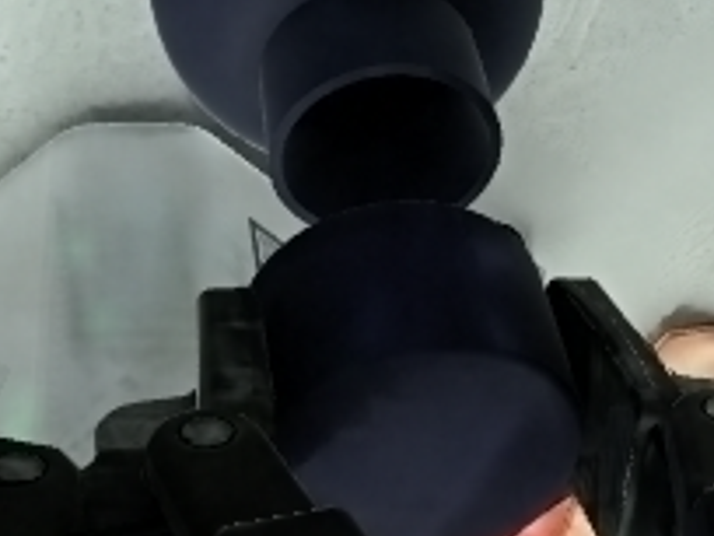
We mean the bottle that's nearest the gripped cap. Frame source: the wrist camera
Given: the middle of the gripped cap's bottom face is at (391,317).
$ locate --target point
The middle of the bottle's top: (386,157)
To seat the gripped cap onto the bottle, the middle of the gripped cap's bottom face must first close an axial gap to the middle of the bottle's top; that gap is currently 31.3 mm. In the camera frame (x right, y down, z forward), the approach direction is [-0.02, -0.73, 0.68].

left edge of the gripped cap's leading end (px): (241,346)
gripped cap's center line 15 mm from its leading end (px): (407,397)
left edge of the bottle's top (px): (269,180)
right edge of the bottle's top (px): (503,134)
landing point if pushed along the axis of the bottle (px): (363,162)
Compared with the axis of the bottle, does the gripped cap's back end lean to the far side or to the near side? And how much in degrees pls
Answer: 6° to the near side
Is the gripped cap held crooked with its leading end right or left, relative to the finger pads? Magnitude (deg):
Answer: 0°
